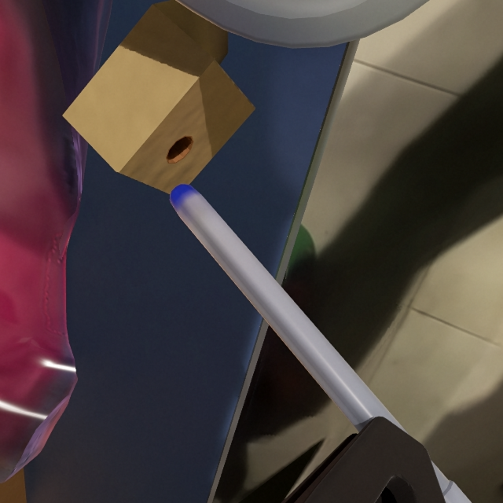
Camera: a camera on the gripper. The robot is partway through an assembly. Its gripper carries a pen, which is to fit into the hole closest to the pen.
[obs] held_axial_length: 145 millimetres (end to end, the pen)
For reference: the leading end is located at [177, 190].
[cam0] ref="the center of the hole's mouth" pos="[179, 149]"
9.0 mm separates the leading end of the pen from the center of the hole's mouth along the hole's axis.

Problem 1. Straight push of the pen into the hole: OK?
Not yet. Tilt the pen's rear end 4° up in the image, pivoting on its leading end. Move the pen 8.9 mm up in the image and 0.5 mm away from the camera. Then push it straight in.
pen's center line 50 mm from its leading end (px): [290, 323]
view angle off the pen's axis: 64°
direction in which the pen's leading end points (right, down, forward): [-0.63, -0.73, 0.27]
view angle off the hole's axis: 61°
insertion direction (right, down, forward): [-0.68, -0.68, 0.27]
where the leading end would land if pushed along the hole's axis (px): [158, 170]
